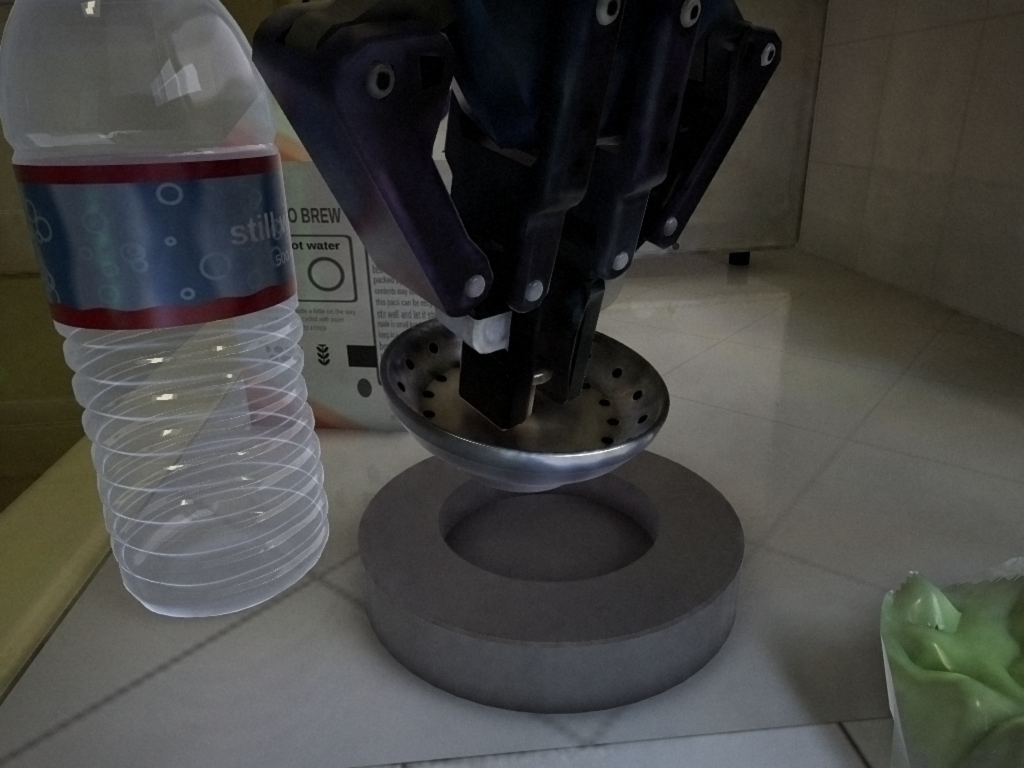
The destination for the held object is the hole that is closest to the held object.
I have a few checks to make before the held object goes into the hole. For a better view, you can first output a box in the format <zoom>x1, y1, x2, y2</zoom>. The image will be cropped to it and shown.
<zoom>250, 228, 790, 768</zoom>
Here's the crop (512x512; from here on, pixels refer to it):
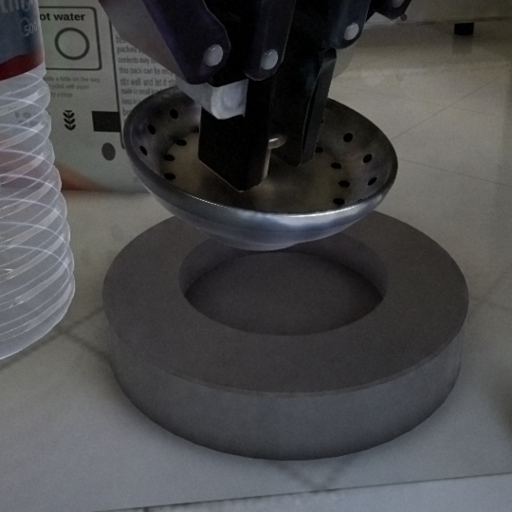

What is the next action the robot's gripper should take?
Tilt the held object's tail end 8 degrees left and 8 degrees away from the camera, pivoting on its leading end. Shift the held object 10.5 mm right and 17.9 mm away from the camera. Then push it straight in.

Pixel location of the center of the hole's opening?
x=282, y=270

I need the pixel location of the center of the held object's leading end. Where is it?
x=250, y=210

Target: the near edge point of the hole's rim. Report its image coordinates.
x=285, y=335

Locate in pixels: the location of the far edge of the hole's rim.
x=280, y=222

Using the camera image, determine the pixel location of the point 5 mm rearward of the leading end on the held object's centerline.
x=252, y=197

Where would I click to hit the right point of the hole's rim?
x=387, y=270

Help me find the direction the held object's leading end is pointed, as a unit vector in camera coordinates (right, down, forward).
[-0.12, 0.86, 0.49]

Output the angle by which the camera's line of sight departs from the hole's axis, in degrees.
59 degrees

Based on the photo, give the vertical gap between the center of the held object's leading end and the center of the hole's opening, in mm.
32.3 mm

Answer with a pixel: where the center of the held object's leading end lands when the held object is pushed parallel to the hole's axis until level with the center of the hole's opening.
x=251, y=300
